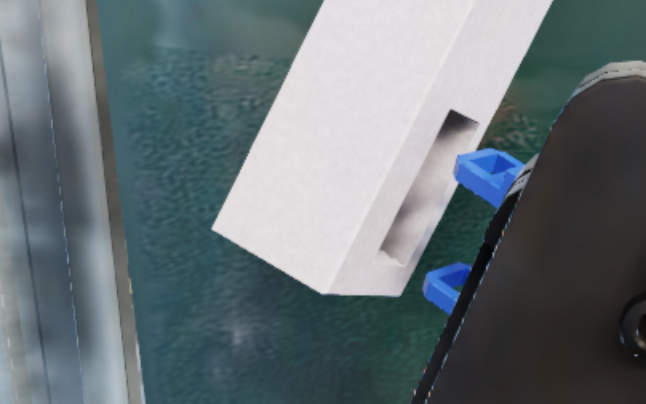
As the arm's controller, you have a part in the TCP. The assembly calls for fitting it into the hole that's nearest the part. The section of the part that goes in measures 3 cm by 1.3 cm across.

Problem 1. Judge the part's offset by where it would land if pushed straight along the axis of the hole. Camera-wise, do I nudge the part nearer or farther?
nearer
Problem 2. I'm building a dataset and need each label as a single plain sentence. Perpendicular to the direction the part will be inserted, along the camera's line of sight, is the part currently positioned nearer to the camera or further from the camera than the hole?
It is positioned further from the camera.
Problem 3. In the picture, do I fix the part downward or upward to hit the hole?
Fix it upward in the picture.
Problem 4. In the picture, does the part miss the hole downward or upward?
It misses downward in the picture.
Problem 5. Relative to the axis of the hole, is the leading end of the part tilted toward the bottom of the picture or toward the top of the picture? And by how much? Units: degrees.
4° up
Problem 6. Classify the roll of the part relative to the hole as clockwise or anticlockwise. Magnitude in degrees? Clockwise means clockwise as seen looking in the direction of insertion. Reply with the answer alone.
24° anticlockwise
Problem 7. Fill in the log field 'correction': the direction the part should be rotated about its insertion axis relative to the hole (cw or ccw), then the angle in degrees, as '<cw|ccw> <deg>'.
cw 24
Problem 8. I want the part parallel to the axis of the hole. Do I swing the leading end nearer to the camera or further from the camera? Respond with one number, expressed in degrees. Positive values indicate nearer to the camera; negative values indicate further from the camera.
+11
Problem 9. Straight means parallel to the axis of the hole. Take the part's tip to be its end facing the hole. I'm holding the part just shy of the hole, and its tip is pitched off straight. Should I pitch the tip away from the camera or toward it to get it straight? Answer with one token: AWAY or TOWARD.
TOWARD
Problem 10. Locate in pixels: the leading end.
(455, 219)
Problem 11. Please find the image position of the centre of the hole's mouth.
(427, 191)
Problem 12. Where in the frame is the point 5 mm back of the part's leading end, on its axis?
(474, 232)
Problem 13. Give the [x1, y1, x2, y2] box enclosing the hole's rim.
[371, 108, 480, 266]
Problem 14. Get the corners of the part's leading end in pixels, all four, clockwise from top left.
(452, 155), (493, 146), (457, 276), (417, 290)
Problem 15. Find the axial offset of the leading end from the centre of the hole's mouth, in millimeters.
7.2
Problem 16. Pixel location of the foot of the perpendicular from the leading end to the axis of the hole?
(458, 208)
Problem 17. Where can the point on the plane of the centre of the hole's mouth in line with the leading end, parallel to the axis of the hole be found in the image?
(424, 202)
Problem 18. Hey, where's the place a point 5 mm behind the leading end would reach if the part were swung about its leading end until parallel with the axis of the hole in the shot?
(476, 231)
